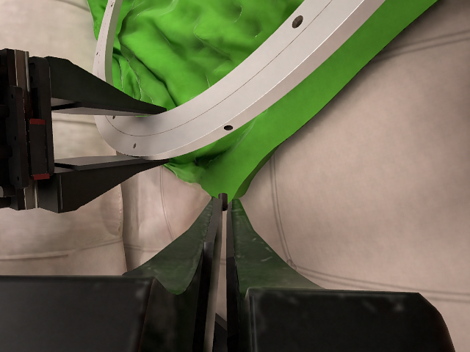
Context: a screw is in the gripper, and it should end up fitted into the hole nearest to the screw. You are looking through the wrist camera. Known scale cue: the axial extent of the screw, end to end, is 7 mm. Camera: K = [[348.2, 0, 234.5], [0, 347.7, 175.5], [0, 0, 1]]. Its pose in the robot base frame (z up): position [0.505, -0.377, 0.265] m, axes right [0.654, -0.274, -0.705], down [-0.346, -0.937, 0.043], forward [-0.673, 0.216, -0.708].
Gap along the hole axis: 32.8 mm
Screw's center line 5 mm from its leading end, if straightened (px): (223, 205)
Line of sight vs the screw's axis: 64°
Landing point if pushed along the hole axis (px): (221, 133)
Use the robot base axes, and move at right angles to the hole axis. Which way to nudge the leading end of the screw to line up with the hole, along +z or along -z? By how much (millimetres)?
0.3 mm +z
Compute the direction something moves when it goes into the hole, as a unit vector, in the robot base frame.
[0.00, 0.95, -0.32]
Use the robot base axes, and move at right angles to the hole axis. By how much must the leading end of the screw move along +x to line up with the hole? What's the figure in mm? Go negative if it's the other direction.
5.5
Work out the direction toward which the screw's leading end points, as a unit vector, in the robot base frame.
[-0.04, 0.93, -0.36]
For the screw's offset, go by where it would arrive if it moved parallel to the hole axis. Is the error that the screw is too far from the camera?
Yes
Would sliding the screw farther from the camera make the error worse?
Yes
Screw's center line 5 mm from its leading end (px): (223, 205)
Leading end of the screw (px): (222, 194)
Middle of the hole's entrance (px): (228, 127)
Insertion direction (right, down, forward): [-0.03, -0.90, 0.43]
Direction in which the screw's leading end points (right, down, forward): [-0.03, -0.87, 0.49]
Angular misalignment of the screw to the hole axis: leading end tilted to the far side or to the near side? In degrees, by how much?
Can't tell exactly from this view: somewhere between 8° to the near side and 21° to the far side. I'd look again from closer, or from another side.
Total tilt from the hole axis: 4°
